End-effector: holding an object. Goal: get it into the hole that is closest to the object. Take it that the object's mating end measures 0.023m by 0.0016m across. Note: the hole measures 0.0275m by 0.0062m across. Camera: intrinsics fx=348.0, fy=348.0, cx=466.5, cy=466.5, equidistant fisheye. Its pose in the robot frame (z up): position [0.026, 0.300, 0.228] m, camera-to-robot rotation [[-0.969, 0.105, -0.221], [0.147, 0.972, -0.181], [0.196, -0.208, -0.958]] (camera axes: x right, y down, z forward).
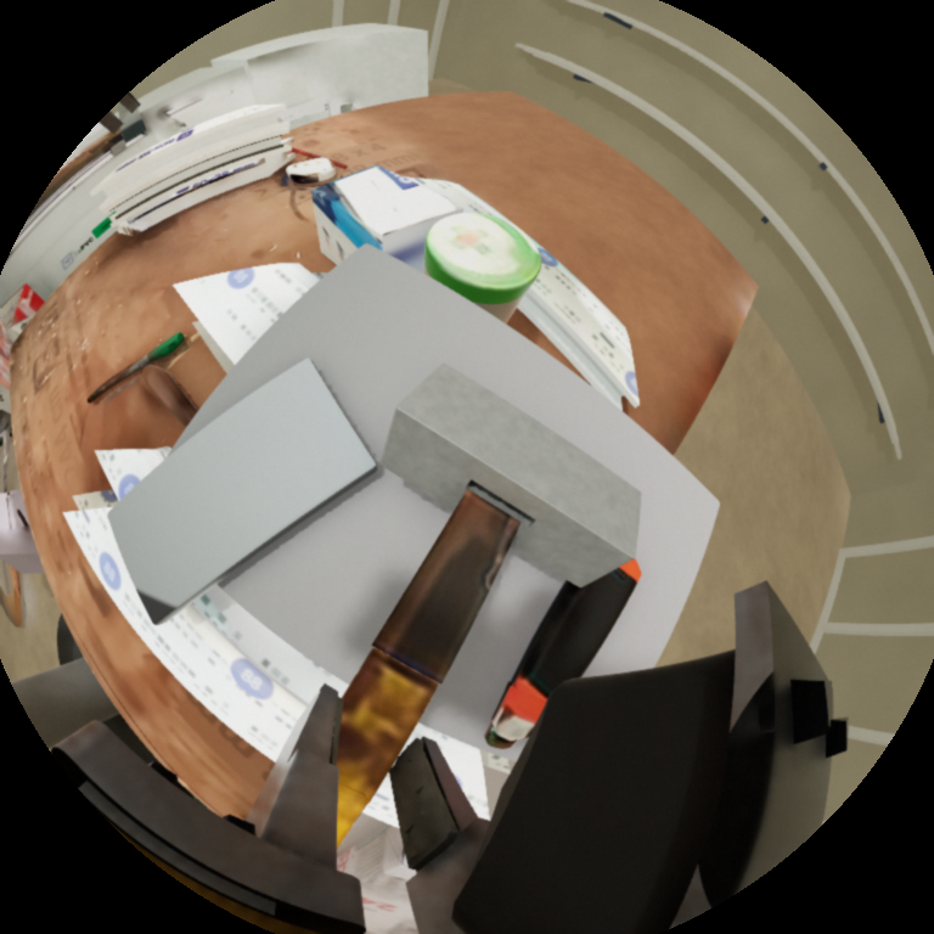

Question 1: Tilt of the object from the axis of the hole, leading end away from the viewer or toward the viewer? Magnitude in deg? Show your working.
If it were straight, the object would be seen about 52° from end-on
It's seen about 56° from end-on
Its tail end leans 56 - 52 = 4° away from the viewer, so its leading end points toward the viewer
Answer: toward, 4°

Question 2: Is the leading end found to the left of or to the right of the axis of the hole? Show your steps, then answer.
Leading end at (494, 506), hole at (500, 504)
Gap along the axis ≈ 0.8 mm
Pushed straight in, it lands at (494, 504)
Its miss has a component of 4.8 px to the left
Scale that way ≈ 2.78 px/mm
Offset = 4.8 / 2.78 = 1.7 mm
Answer: left

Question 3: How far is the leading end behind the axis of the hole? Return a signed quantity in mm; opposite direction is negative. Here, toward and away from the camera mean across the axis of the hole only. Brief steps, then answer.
Leading end at (494, 506), hole at (500, 504)
Gap along the axis ≈ 0.8 mm
Pushed straight in, it lands at (494, 504)
Its miss has a component of 2.7 px away from the viewer
Scale that way ≈ 1.75 px/mm
Offset = 2.7 / 1.75 = 1.5 mm
Answer: +1.5

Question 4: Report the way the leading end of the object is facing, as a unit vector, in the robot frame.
[-0.62, -0.70, -0.35]

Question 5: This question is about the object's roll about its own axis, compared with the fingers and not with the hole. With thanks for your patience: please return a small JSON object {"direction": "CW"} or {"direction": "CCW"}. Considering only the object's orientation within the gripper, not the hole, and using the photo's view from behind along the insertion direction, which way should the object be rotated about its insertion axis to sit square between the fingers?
{"direction": "CW"}

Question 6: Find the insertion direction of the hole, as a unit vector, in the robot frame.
[-0.60, -0.67, -0.43]

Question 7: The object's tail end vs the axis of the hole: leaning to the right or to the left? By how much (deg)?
left, 1°

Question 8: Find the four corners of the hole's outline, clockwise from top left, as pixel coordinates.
(470, 479), (536, 520), (528, 527), (464, 488)

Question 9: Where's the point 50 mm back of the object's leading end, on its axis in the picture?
(426, 629)

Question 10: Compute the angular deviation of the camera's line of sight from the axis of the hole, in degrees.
51°

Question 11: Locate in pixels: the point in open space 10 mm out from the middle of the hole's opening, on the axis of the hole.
(490, 524)

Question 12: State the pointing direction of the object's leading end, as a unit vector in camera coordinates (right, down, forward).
[0.43, -0.67, 0.60]
